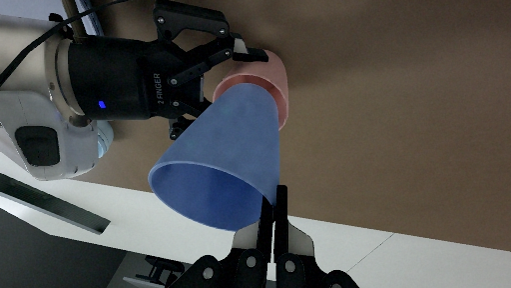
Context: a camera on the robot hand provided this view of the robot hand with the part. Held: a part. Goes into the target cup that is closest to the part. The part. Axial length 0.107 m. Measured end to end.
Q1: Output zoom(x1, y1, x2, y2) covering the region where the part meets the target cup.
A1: zoom(150, 10, 350, 210)
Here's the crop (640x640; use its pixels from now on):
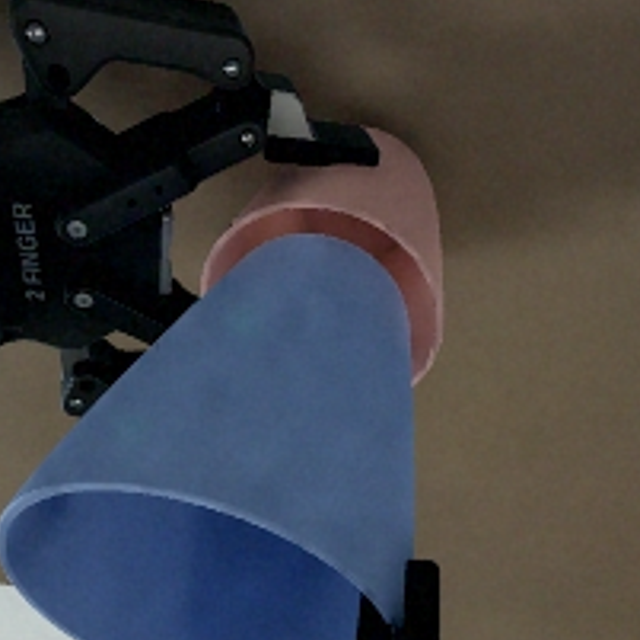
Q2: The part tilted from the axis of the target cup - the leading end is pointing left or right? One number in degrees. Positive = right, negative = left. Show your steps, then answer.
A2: Leading end at x=319, y=312
50 mm back along its center line: x=276, y=422
If it were straight, that would be at x=282, y=420
The difference has a component of 5.3 px left
At about 3.88 px/mm, that's 5.3 / 3.88 = 1.4 mm
Its rear end leans asin(1.4 / 50) = 2° that way, so its leading end points right
Answer: 2
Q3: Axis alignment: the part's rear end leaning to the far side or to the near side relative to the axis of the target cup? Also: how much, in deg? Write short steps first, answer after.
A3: If it were straight, the part would be seen about 35° from end-on
It's seen about 37° from end-on
Its rear end leans 37 - 35 = 2° to the far side, so its leading end points to the near side
Answer: 2 deg to the far side
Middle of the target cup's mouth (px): x=319, y=321
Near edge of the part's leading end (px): x=345, y=238
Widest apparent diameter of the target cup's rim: 234 px
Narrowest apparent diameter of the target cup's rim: 192 px
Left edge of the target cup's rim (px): x=207, y=280
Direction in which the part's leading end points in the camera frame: [0.21, -0.70, 0.69]
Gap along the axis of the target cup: 2.1 mm
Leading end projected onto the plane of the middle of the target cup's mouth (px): x=321, y=309
